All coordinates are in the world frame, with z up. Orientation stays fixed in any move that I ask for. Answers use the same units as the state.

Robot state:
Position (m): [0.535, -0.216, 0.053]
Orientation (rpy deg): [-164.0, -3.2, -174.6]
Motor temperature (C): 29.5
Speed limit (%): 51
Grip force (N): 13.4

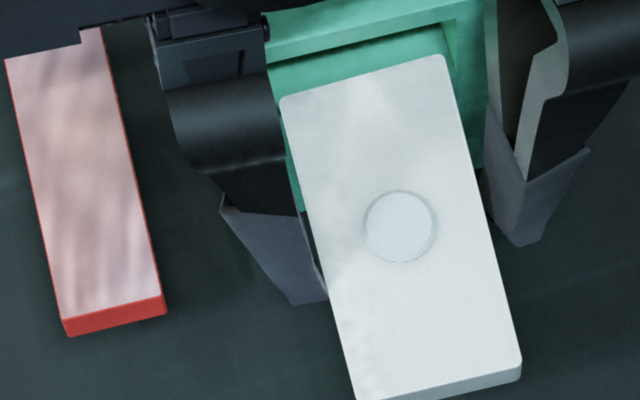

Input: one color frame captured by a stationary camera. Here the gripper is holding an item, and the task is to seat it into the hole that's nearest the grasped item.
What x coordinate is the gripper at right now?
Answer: 0.535
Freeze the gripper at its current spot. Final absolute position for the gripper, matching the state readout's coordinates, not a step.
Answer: [0.535, -0.216, 0.053]
